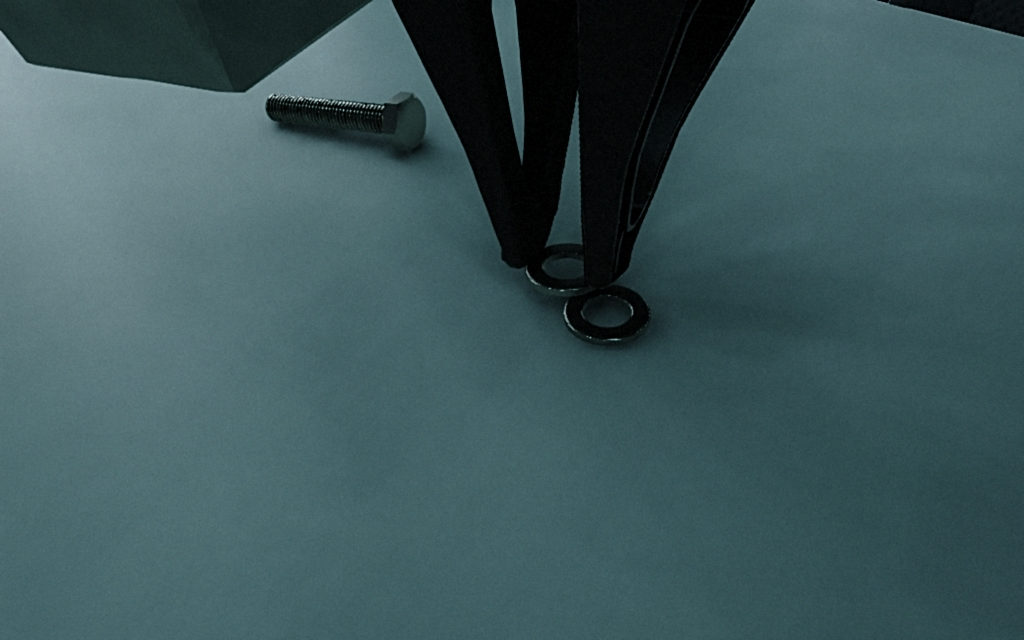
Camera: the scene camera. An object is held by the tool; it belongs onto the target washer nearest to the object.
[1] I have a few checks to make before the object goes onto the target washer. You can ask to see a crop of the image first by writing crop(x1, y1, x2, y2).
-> crop(380, 160, 670, 450)
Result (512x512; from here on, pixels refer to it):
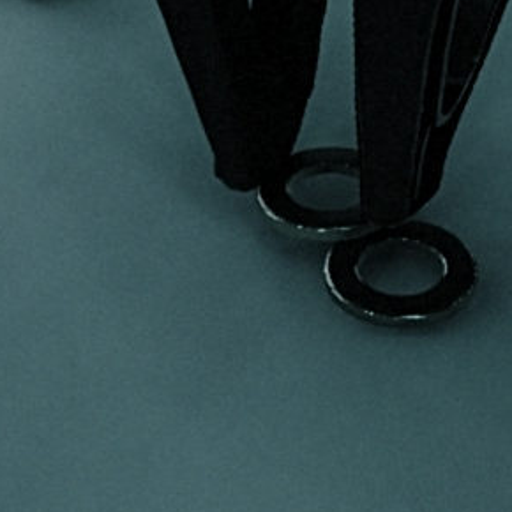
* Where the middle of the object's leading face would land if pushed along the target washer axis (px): (329, 214)
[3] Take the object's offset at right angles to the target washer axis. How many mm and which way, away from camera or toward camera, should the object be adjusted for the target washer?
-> 10 mm toward the camera.
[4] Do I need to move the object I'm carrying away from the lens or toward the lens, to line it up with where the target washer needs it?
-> I need to move it toward the lens.
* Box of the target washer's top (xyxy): [323, 216, 479, 317]
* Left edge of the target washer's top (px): (323, 263)
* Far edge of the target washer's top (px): (399, 216)
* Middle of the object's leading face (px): (329, 197)
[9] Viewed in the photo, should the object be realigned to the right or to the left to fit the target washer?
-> Right
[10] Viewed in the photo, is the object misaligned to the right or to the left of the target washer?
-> Left
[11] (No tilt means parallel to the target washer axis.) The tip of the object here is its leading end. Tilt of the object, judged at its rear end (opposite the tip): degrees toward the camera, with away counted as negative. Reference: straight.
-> -3°
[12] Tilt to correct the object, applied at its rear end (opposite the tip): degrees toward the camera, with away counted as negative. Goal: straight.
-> 3°
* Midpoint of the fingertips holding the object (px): (326, 190)
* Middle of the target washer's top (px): (400, 264)
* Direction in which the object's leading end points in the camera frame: [0.07, 0.78, 0.63]
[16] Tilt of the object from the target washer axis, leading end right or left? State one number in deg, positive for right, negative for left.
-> +1
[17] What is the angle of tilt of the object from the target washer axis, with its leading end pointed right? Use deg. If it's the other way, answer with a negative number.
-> +1
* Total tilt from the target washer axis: 3°
